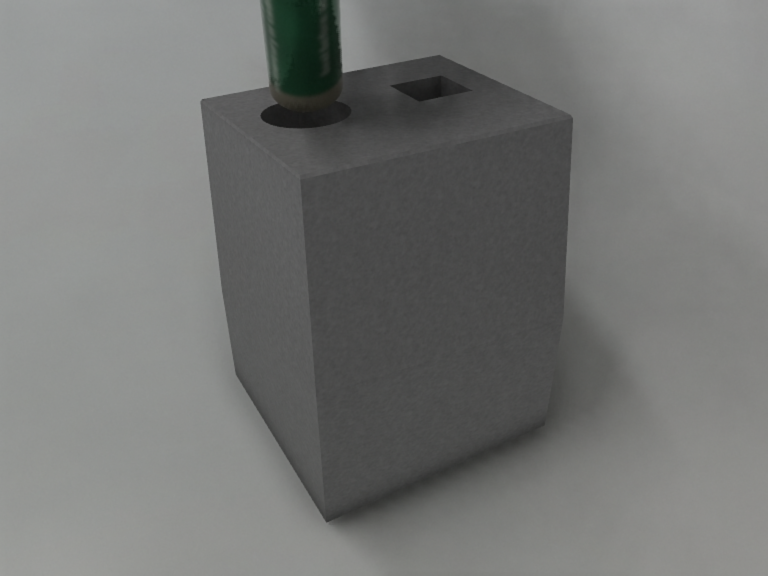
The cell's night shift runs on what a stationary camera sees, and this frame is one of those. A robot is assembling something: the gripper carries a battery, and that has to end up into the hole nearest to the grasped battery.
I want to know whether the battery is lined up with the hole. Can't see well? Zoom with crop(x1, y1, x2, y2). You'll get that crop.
crop(250, 0, 450, 200)
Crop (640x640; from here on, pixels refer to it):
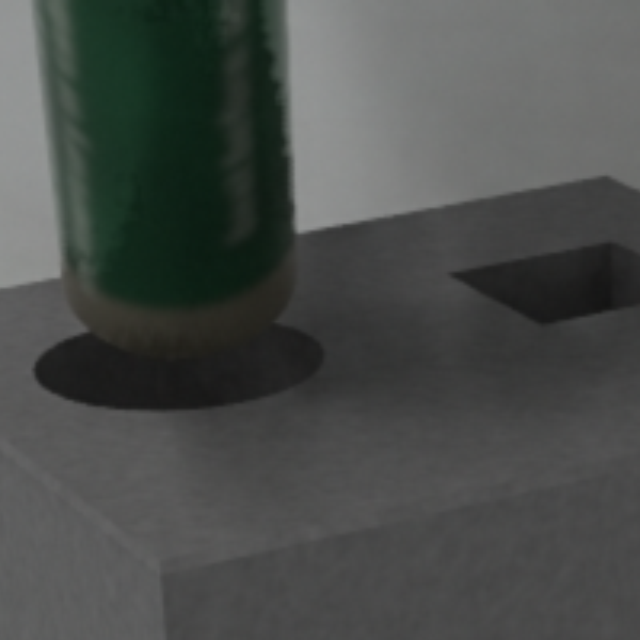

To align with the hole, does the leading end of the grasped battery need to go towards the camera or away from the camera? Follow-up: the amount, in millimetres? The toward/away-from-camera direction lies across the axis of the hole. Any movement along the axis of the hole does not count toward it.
away, 0.1 mm

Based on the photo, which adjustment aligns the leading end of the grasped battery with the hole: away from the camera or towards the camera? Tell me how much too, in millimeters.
away, 0.1 mm

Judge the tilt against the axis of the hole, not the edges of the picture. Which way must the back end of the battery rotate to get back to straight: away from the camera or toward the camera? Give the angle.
Away from the camera, 28.3°

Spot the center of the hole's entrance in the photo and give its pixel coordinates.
[179, 361]

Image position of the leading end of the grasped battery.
[180, 282]

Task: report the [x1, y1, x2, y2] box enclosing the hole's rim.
[33, 315, 323, 411]

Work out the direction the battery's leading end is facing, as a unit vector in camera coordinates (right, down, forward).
[-0.01, 0.56, 0.83]

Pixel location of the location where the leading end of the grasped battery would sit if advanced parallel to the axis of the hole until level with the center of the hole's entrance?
[185, 362]

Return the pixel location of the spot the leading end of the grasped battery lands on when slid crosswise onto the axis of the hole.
[173, 281]

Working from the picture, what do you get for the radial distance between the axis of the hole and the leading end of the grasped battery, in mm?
0.4 mm
